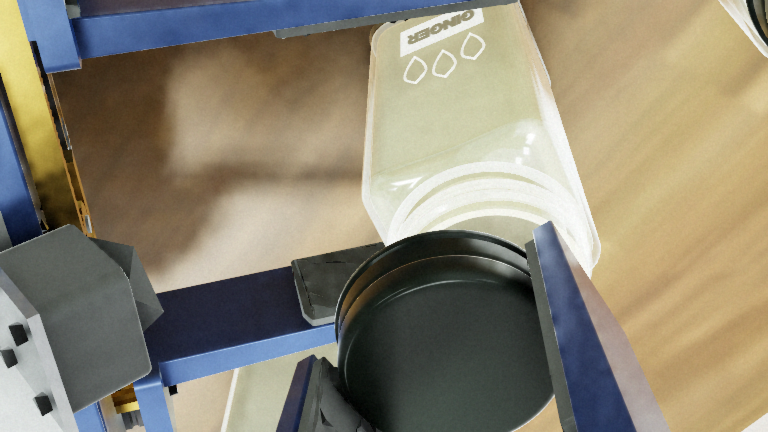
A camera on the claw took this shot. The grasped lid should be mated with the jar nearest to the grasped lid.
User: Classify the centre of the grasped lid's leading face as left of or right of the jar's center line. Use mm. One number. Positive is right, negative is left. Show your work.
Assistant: Leading end at (447, 322), jar at (491, 288)
Gap along the axis ≈ 2.8 mm
Pushed straight on, it lands at (446, 312)
Its miss has a component of 47.4 px left
Scale that way ≈ 5.44 px/mm
Offset = 47.4 / 5.44 = 8.7 mm
Final answer: -8.7

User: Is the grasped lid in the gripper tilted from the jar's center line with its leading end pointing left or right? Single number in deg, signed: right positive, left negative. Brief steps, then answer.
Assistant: Leading end at (447, 322)
10 mm back along its center line: (452, 358)
If it were straight, that would be at (449, 359)
The difference has a component of 2.4 px right
At about 5.74 px/mm, that's 2.4 / 5.74 = 0.4 mm
Its rear end leans asin(0.4 / 10) = 2° that way, so its leading end points left
Final answer: -2

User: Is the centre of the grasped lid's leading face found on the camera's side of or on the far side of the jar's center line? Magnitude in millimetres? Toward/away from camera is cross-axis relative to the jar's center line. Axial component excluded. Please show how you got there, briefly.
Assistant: Leading end at (447, 322), jar at (491, 288)
Gap along the axis ≈ 2.8 mm
Pushed straight on, it lands at (446, 312)
Its miss has a component of 19.6 px away from the camera
Scale that way ≈ 4.2 px/mm
Offset = 19.6 / 4.2 = 4.7 mm
Final answer: 4.7 mm to the far side
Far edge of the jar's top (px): (497, 360)
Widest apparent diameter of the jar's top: 195 px
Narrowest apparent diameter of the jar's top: 152 px
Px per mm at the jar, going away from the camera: 4.3
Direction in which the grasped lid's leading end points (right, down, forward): [-0.02, -0.53, 0.85]
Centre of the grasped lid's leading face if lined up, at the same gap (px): (493, 298)
